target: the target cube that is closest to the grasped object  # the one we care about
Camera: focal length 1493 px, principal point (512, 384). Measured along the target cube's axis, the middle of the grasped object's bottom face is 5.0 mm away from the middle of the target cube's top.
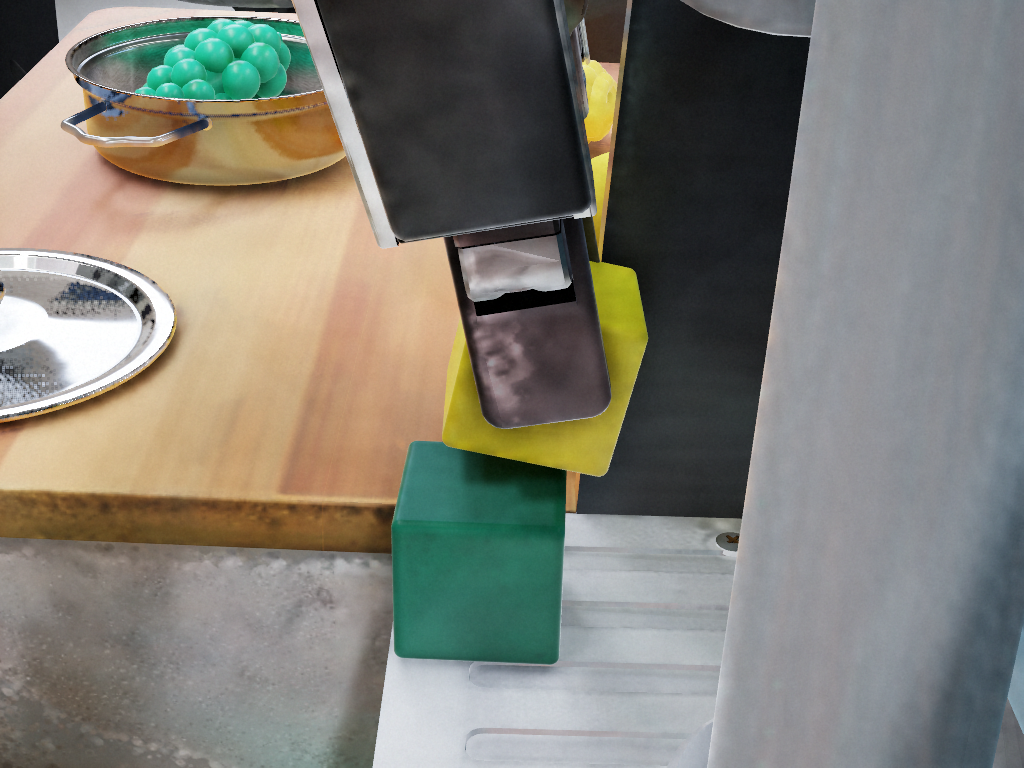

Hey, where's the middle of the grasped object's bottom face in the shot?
(522, 424)
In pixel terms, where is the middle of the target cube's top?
(483, 480)
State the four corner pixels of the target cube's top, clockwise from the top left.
(410, 434), (567, 443), (565, 531), (391, 521)
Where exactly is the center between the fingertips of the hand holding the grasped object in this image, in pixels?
(543, 372)
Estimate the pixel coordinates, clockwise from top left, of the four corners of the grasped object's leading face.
(446, 372), (598, 403), (606, 481), (438, 448)
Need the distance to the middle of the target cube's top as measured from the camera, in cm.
26.5 cm
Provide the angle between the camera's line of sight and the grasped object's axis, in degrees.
62
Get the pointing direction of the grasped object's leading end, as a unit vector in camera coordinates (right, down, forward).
[-0.22, 0.87, 0.45]
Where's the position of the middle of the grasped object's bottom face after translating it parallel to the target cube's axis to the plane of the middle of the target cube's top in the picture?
(521, 448)
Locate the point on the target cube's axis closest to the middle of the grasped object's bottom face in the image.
(484, 456)
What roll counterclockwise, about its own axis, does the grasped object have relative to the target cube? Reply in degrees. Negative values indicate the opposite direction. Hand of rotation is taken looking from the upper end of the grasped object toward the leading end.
+2
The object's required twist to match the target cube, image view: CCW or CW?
CW
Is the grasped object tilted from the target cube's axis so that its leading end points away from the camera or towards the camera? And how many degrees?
1° towards
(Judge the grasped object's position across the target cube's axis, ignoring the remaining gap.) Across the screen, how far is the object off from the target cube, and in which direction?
6.5 mm to the right
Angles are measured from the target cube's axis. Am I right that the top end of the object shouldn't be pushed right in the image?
Yes
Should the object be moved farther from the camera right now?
No
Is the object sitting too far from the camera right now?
Yes
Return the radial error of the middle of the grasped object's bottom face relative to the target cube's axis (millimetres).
13.5
